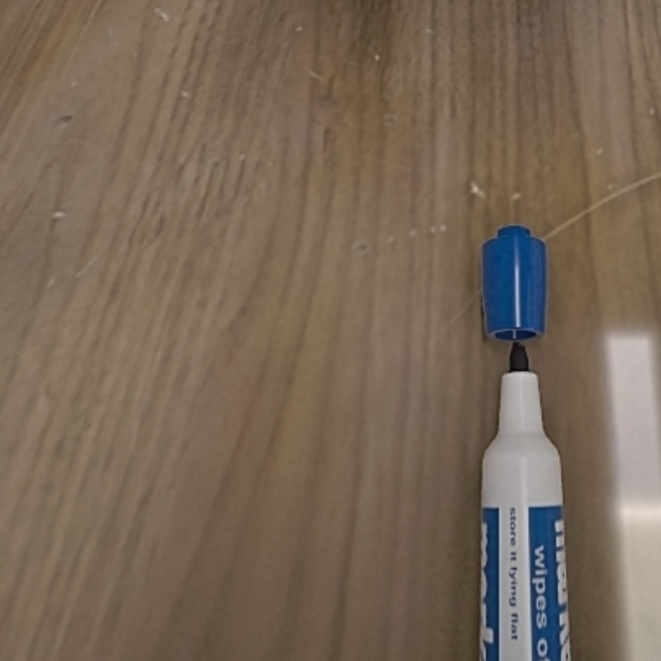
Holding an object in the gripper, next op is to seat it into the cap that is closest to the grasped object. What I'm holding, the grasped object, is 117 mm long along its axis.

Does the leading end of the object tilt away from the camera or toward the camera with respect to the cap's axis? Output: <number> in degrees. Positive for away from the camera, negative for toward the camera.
0

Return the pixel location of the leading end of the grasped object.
(516, 339)

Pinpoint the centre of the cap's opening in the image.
(515, 335)

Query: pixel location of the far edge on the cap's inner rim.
(515, 339)

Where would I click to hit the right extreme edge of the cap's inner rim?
(536, 334)

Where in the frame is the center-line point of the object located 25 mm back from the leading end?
(518, 449)

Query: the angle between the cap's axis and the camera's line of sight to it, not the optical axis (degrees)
78°

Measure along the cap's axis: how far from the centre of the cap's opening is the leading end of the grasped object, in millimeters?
0.8 mm

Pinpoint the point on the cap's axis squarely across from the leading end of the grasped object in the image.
(515, 338)

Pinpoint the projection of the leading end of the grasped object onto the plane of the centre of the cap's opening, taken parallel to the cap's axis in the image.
(516, 336)
